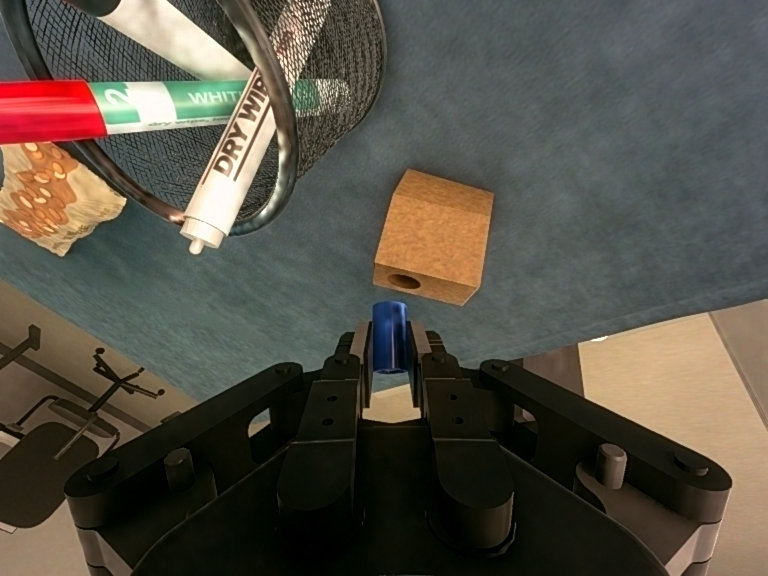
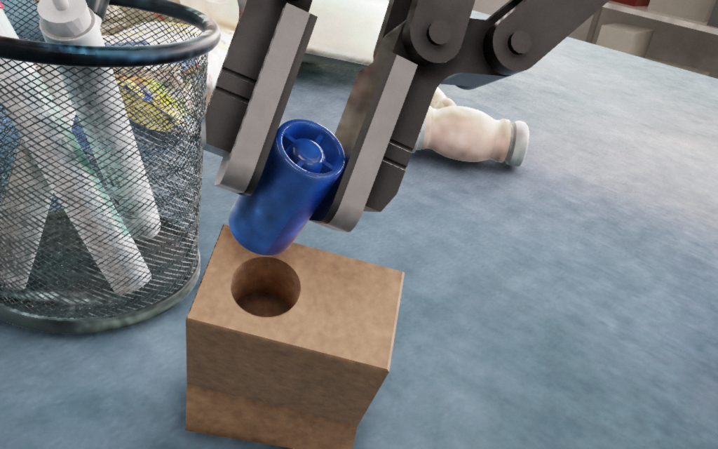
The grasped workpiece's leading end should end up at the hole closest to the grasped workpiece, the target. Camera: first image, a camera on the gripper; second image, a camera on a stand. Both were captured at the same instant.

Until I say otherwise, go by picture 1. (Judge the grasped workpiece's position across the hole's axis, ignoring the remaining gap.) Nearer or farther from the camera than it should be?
nearer
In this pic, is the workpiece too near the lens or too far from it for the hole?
Too near
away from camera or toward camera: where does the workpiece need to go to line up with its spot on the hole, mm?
away from camera, 6 mm
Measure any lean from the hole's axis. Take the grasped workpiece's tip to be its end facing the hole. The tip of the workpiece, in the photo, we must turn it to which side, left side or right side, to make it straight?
right
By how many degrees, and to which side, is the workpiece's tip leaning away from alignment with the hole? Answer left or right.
14.6 degrees, left
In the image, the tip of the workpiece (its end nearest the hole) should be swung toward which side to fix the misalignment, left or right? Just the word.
right
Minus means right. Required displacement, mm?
-4 mm
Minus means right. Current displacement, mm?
4 mm
